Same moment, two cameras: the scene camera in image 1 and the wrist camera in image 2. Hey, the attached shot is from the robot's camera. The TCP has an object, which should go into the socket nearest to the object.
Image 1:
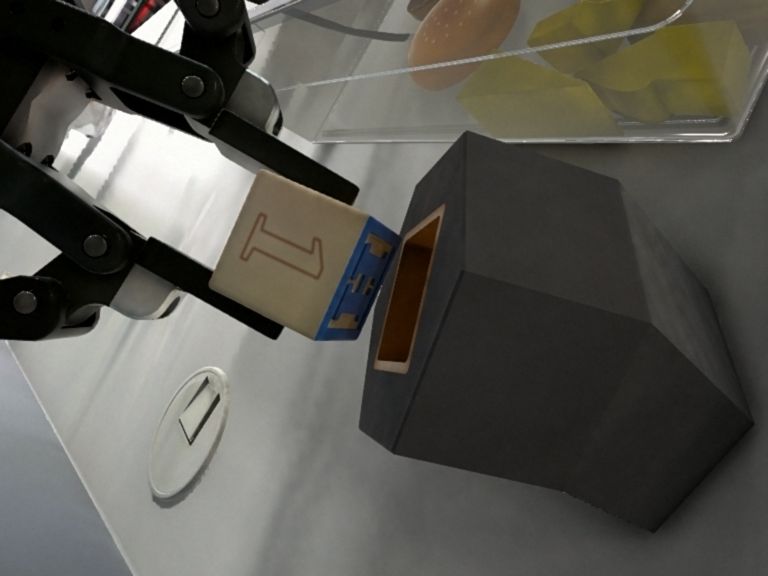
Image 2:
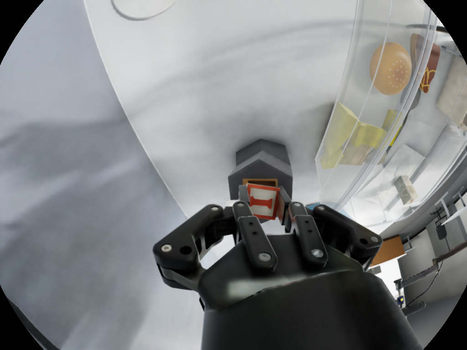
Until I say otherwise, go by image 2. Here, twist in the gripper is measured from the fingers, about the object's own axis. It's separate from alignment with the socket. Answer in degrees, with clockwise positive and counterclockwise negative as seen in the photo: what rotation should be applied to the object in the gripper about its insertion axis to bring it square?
-7°
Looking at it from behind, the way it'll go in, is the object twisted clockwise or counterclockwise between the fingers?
clockwise
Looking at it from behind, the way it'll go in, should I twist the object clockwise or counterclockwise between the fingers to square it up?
counterclockwise
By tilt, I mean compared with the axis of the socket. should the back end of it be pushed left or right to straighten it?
left
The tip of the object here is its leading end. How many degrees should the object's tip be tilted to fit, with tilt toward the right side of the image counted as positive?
7°
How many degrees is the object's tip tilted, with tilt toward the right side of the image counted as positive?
-7°
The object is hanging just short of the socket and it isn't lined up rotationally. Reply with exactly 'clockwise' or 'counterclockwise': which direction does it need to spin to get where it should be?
counterclockwise
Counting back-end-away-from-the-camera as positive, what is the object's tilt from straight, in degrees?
-27 degrees
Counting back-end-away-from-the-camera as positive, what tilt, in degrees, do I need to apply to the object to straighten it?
27 degrees
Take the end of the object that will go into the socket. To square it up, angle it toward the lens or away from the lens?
Toward the lens
